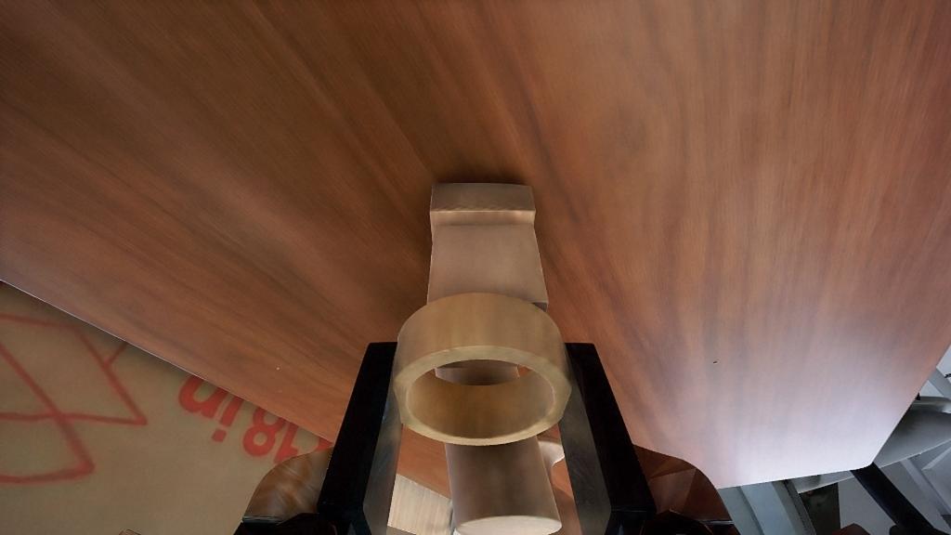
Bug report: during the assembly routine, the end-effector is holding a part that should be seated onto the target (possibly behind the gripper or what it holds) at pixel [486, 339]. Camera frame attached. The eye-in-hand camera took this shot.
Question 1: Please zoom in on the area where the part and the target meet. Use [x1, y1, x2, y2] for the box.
[380, 220, 630, 470]
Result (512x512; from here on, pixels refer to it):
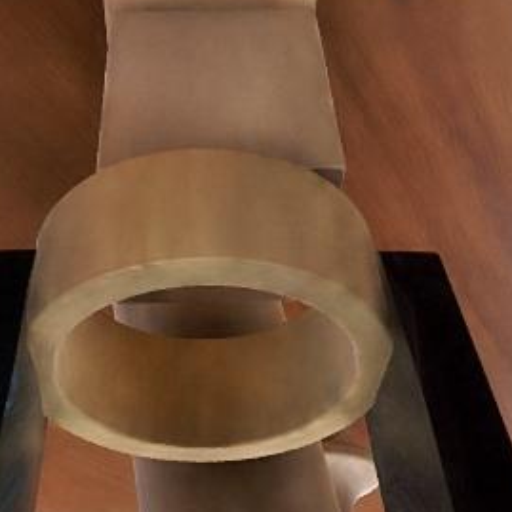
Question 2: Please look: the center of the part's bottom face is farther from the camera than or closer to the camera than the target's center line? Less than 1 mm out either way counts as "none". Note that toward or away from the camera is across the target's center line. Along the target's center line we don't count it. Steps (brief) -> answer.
Leading end at (203, 262), target at (218, 244)
Gap along the axis ≈ 2.5 mm
Pushed straight on, it lands at (203, 245)
Its miss has a component of 0.3 px farther from the camera
Scale that way ≈ 4.62 px/mm
Offset = 0.3 / 4.62 = 0.1 mm
=> none
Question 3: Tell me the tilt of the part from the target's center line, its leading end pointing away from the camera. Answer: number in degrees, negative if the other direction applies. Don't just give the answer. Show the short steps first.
If it were straight, the part would be seen about 57° from end-on
It's seen about 53° from end-on
Its back end leans 57 - 53 = 4° closer to the camera, so its leading end points farther from the camera
=> 4
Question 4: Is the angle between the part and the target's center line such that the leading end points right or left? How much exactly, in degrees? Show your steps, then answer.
Leading end at (203, 262)
10 mm back along its center line: (205, 334)
If it were straight, that would be at (206, 338)
The difference has a component of 0.6 px left
At about 8.88 px/mm, that's 0.6 / 8.88 = 0.1 mm
Its back end leans asin(0.1 / 10) = 1° that way, so its leading end points right
=> right, 1°
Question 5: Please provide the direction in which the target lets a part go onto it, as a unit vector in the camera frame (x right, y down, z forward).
[-0.02, -0.71, 0.71]
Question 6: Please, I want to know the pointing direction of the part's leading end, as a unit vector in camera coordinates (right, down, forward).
[-0.01, -0.66, 0.76]
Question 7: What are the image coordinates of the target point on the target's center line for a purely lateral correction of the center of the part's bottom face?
(219, 261)
